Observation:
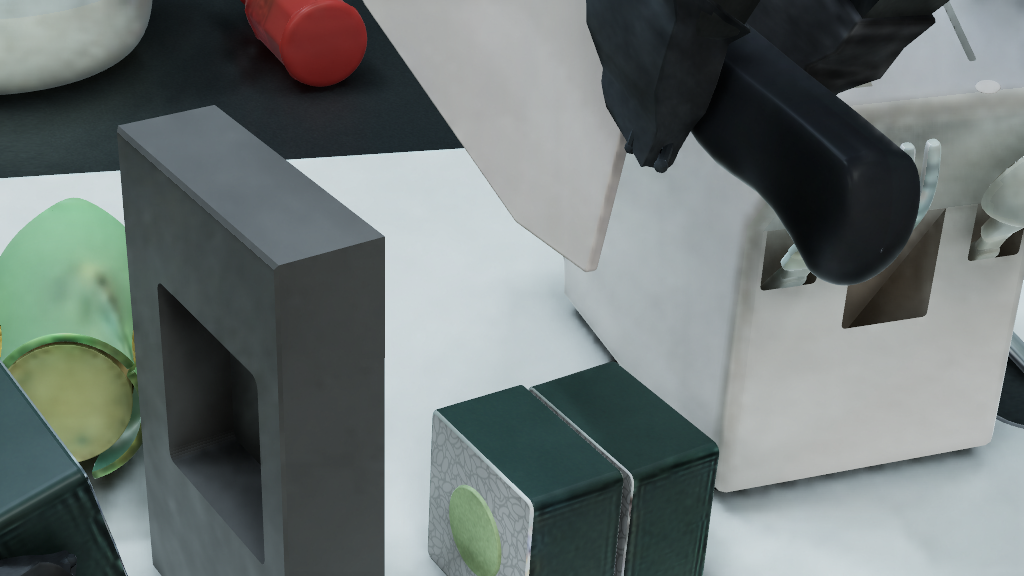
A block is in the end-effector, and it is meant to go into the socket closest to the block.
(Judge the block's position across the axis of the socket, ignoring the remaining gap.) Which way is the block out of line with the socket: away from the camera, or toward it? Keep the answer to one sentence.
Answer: It is out of line away from the camera.

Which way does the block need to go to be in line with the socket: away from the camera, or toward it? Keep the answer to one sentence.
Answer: It needs to go toward the camera.

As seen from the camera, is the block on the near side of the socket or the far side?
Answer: far

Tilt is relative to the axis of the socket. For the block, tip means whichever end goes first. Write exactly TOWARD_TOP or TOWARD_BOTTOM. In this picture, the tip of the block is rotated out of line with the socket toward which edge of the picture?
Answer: TOWARD_TOP

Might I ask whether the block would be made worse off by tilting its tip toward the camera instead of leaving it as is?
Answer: Yes

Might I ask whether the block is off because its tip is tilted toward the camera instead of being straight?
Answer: Yes

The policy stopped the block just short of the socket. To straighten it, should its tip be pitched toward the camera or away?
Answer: Its tip should be pitched away from the camera.

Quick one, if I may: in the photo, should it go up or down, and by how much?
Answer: Up, 1.0 mm

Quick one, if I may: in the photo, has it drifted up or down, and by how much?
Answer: Down, 1.0 mm
